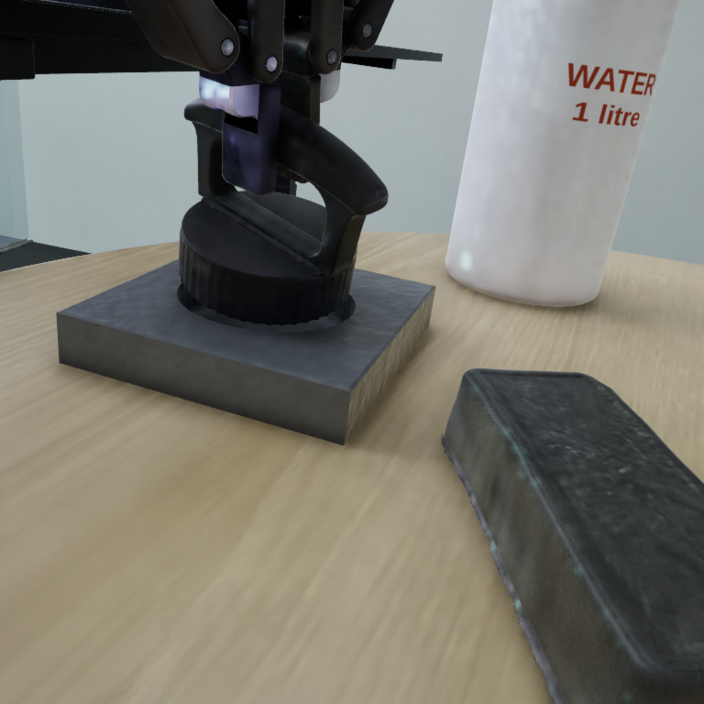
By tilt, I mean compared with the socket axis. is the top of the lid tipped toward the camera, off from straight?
yes

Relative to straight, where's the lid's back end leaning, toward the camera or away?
It's leaning toward the camera.

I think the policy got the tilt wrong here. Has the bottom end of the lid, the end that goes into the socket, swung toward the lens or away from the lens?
away

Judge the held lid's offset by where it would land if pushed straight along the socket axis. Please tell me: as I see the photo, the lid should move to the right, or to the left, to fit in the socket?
To the right

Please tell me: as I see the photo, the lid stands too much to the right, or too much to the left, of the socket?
Too much to the left

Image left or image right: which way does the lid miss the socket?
Image left

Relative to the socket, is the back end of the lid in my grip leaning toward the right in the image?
Yes
